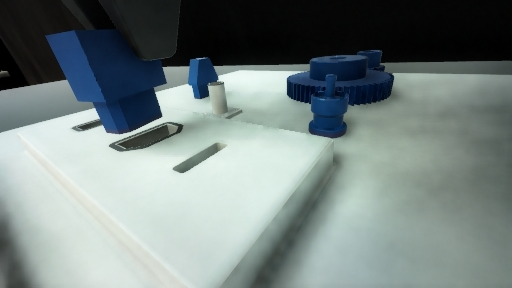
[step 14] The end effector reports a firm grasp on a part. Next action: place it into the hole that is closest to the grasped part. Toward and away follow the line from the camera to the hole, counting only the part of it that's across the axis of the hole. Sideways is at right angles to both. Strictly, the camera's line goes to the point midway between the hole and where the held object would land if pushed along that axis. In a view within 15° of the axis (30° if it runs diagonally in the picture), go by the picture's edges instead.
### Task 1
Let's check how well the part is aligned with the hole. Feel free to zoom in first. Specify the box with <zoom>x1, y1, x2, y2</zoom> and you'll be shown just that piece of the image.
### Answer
<zoom>20, 0, 210, 190</zoom>
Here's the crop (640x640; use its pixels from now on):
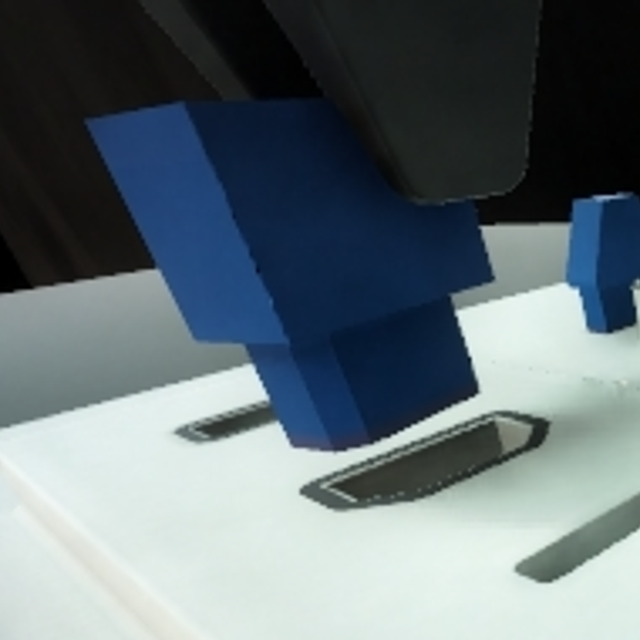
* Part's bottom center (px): (400, 414)
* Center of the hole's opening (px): (444, 456)
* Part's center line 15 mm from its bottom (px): (338, 253)
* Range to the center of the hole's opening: 8.0 cm
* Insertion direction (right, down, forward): [0.08, 0.89, 0.45]
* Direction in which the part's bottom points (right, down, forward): [0.10, 0.88, 0.46]
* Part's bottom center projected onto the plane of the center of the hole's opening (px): (418, 466)

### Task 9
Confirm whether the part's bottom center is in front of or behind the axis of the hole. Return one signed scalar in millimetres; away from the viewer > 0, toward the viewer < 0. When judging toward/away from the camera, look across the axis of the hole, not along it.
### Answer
-1

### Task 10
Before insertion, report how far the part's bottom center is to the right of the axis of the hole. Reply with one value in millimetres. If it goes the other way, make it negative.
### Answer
-2
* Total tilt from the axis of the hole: 1°
